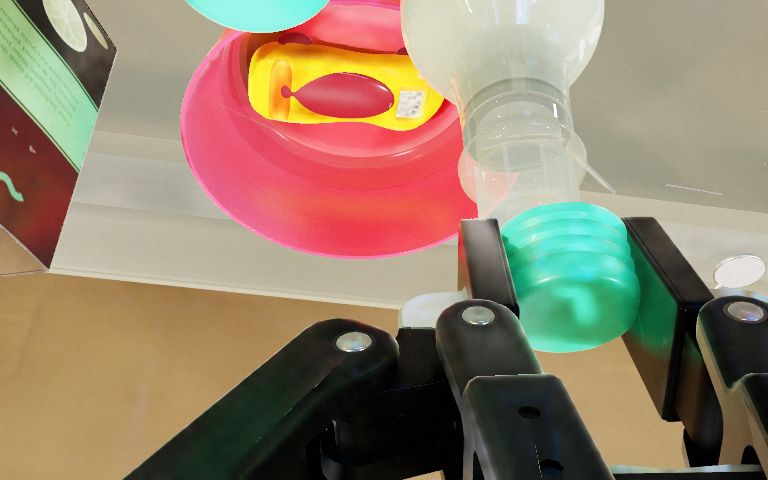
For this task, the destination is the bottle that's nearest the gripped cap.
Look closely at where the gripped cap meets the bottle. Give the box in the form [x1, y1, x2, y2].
[410, 150, 710, 450]
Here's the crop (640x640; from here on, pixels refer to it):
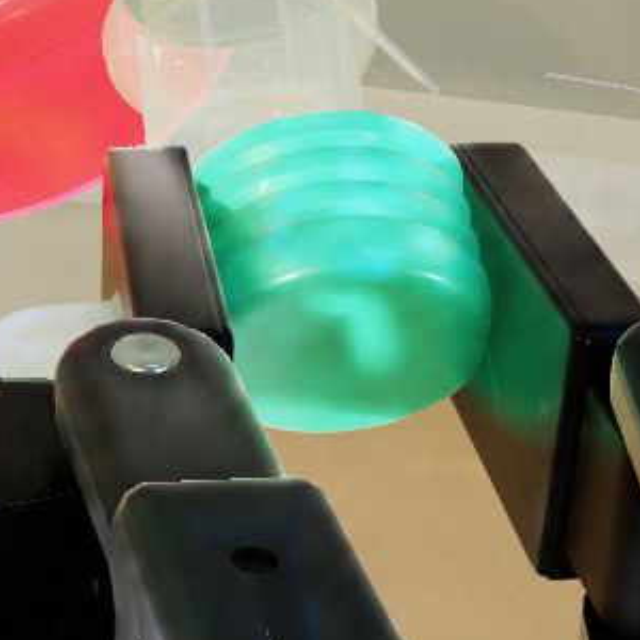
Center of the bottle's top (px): [256, 161]
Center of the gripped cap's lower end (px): [316, 200]
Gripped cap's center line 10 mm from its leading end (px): [331, 292]
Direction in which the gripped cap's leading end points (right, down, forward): [-0.01, -0.78, 0.63]
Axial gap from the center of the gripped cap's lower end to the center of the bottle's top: 2.3 mm
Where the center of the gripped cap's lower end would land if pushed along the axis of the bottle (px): [312, 180]
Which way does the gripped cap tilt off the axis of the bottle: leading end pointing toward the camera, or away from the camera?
Toward
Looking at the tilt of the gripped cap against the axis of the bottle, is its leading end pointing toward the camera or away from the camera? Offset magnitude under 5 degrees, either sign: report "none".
none
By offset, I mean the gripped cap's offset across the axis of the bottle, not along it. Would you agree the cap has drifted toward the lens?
No
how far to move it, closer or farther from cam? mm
closer, 3.7 mm
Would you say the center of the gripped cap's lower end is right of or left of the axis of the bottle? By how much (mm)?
Right, 4.6 mm
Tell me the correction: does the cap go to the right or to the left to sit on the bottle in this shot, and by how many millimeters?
To the left, 4.6 millimeters
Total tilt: 2.4 degrees
